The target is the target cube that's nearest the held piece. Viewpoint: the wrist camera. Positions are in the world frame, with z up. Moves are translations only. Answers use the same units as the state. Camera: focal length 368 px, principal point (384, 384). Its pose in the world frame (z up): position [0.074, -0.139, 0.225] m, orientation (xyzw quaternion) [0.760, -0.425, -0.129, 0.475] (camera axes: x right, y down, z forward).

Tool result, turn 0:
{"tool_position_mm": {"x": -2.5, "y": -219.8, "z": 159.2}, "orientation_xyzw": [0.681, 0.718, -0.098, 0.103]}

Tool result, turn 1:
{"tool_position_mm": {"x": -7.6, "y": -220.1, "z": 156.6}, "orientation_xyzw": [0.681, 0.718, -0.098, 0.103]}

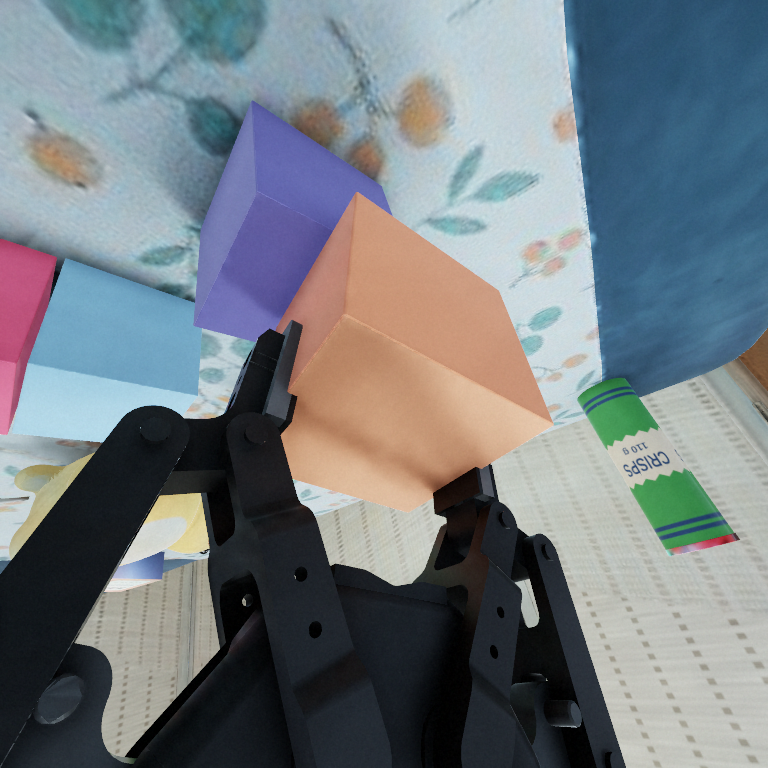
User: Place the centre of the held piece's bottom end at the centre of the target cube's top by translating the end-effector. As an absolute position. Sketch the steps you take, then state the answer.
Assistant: Now at {"x": -7.6, "y": -220.1, "z": 156.6}
Move by {"x": -20.0, "y": 26.5, "z": -12.5}
x: -7.6 - 20.0 = -27.6
y: -220.1 + 26.5 = -193.6
z: 156.6 - 12.5 = 144.1
So: {"x": -27.6, "y": -193.6, "z": 144.1}

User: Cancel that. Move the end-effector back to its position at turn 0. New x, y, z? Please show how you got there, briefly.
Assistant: Now at {"x": -7.6, "y": -220.1, "z": 156.6}
Move by {"x": 5.1, "y": 0.3, "z": 2.6}
x: -7.6 + 5.1 = -2.5
y: -220.1 + 0.3 = -219.8
z: 156.6 + 2.6 = 159.2
So: {"x": -2.5, "y": -219.8, "z": 159.2}
